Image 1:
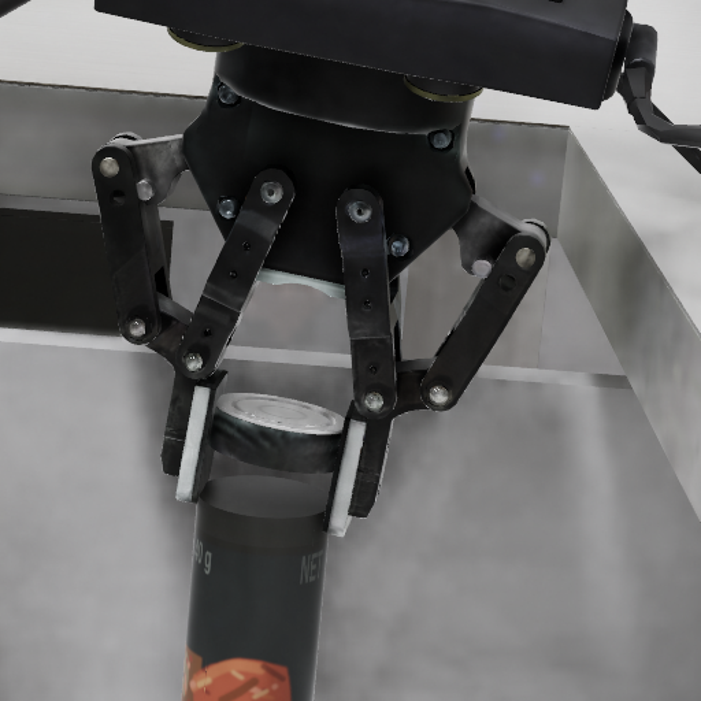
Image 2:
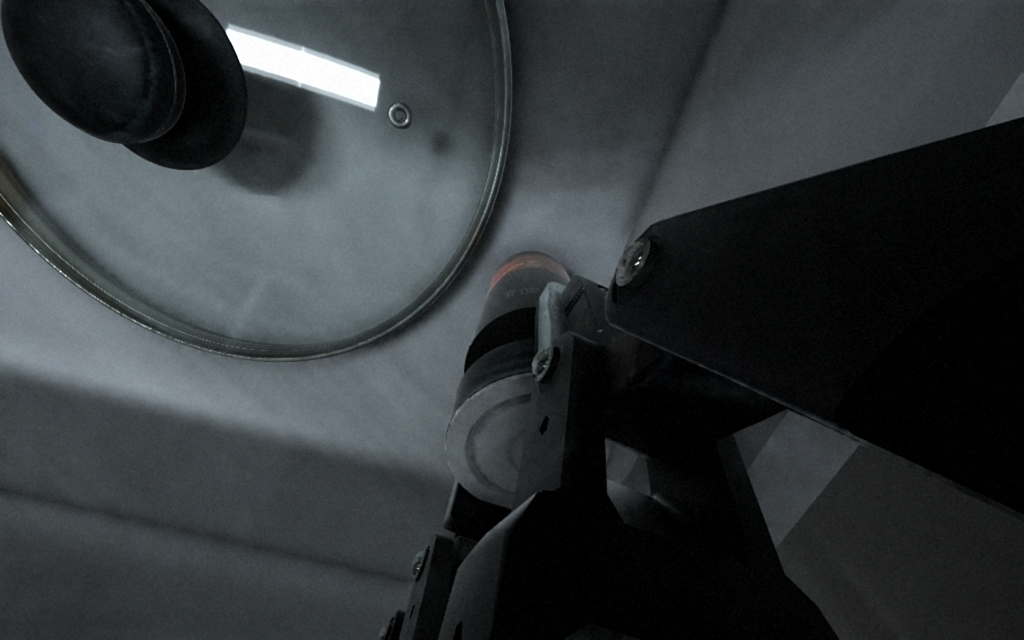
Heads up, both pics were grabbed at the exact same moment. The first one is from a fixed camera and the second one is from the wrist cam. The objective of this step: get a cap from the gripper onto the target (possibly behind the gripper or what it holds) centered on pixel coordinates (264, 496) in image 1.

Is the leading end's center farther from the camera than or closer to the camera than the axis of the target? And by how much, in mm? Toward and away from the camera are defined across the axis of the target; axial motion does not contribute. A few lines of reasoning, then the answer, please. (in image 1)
Image 1: leading end at [274, 453], target at [264, 496]
Image 2: leading end at [537, 410], target at [536, 376]
Let g be the gap along the axis, d the offset away from image 1's camera, and s the offset to the right in image 1
s ≈ 1.8 mm
In image 1 it looks 12.8 mm out along the axis: 0.95 g + 0.31 d = 12.8
In image 2 it looks -0.4 mm across the axis (right is positive): 0.91 d - 0.41 s = -0.4
Solving: g = 13.4 mm, d = 0.4 mm
Answer: Farther, 0.4 mm

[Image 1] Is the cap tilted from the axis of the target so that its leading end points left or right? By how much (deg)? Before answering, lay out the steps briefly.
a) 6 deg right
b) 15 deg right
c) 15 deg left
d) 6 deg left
Leading end at [274, 453]
10 mm back along its center line: [280, 421]
If it were straight, that would be at [277, 421]
The difference has a component of 3.5 px right
At about 3.39 px/mm, that's 3.5 / 3.39 = 1.0 mm
Its rear end leans asin(1.0 / 10) = 6° that way, so its leading end points left
Answer: d

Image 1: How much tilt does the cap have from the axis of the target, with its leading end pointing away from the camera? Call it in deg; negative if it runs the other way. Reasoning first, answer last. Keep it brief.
If it were straight, the cap would be seen about 73° from end-on
It's seen about 77° from end-on
Its rear end leans 77 - 73 = 4° farther from the camera, so its leading end points closer to the camera
Answer: -4

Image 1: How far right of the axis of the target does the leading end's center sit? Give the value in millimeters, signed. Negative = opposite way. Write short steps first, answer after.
Leading end at [274, 453], target at [264, 496]
Gap along the axis ≈ 13.3 mm
Pushed straight on, it lands at [270, 496]
Its miss has a component of 6.0 px right
Scale that way ≈ 3.37 px/mm
Offset = 6.0 / 3.37 = 1.8 mm
Answer: 1.8
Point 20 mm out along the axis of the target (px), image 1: [270, 431]
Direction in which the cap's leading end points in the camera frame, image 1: [-0.19, 0.96, 0.19]
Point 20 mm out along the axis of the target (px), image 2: [540, 421]
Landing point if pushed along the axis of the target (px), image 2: [535, 381]
